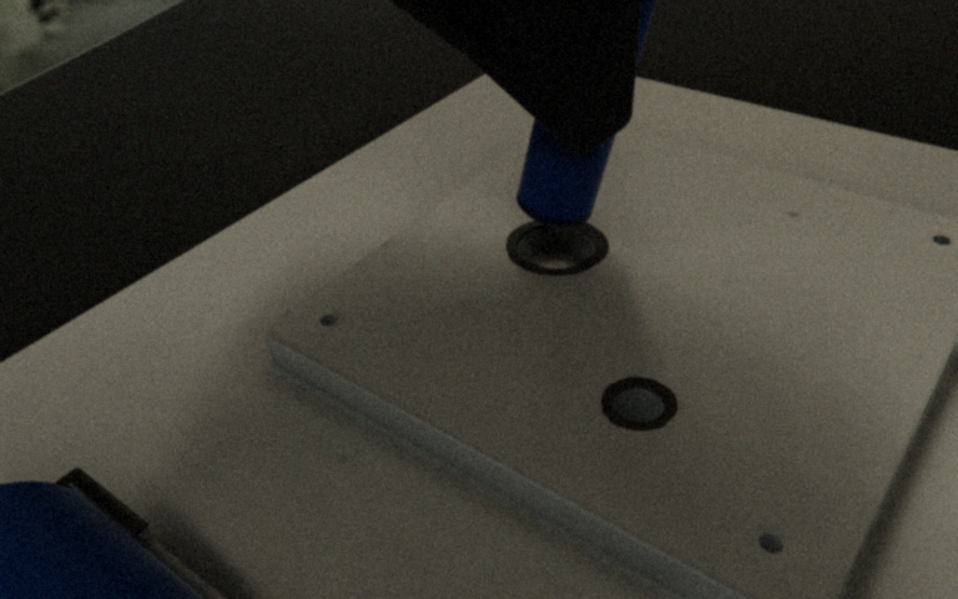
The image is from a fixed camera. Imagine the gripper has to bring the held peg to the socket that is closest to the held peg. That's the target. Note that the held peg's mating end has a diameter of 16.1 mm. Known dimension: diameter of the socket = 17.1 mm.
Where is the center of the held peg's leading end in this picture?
[553, 205]
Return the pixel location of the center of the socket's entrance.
[555, 245]
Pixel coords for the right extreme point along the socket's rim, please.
[596, 244]
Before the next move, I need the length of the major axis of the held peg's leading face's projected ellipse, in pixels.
77
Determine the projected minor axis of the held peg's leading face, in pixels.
42
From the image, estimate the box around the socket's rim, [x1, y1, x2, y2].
[516, 223, 595, 268]
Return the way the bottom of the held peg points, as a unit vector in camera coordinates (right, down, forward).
[-0.17, 0.75, 0.64]
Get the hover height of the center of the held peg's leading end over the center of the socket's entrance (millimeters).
10
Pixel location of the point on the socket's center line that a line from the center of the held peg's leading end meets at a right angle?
[555, 206]
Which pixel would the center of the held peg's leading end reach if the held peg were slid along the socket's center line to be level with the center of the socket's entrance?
[553, 245]
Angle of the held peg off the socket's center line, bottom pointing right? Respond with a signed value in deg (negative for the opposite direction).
-13
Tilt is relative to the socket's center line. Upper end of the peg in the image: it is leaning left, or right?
right
